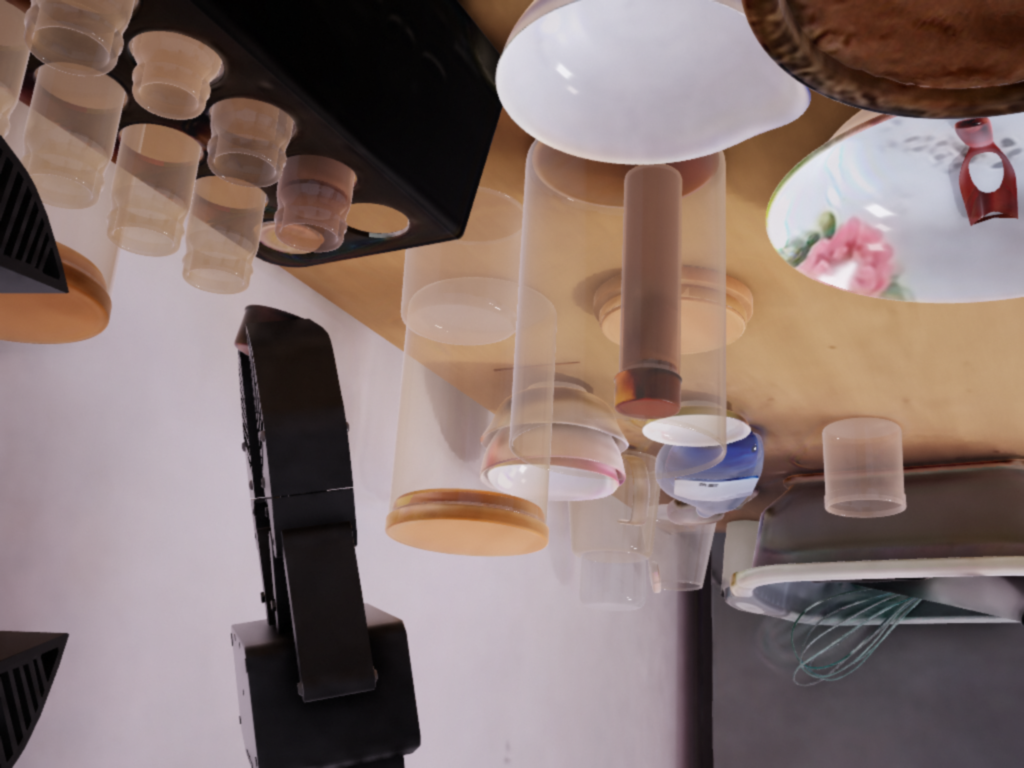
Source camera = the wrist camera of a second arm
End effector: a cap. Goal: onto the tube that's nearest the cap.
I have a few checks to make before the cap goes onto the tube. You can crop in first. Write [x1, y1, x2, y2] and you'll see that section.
[210, 150, 400, 340]
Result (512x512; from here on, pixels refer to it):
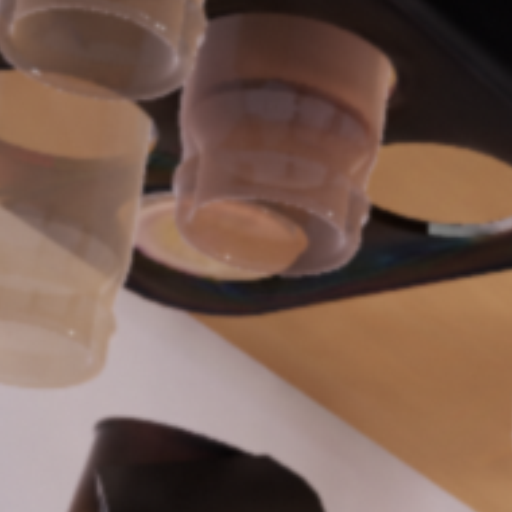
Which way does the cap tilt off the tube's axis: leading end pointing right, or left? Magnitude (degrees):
right, 11 deg
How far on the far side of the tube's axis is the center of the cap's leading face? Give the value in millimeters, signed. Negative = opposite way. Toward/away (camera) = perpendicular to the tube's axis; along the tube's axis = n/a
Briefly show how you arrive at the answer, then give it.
Leading end at (205, 460), tube at (266, 237)
Gap along the axis ≈ 35.7 mm
Pushed straight on, it lands at (237, 226)
Its miss has a component of 5.6 px closer to the camera
Scale that way ≈ 3.13 px/mm
Offset = 5.6 / 3.13 = 1.8 mm
Answer: -1.8
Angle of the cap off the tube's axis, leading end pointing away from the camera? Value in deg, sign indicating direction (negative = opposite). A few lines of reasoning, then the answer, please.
If it were straight, the cap would be seen about 68° from end-on
It's seen about 78° from end-on
Its tail end leans 78 - 68 = 10° farther from the camera, so its leading end points closer to the camera
Answer: -10
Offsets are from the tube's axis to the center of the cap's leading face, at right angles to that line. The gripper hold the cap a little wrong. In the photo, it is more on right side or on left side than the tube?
Left side
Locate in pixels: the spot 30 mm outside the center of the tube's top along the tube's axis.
(240, 431)
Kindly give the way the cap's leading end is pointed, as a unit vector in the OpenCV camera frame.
[0.28, -0.94, 0.21]
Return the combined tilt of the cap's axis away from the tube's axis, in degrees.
15 deg
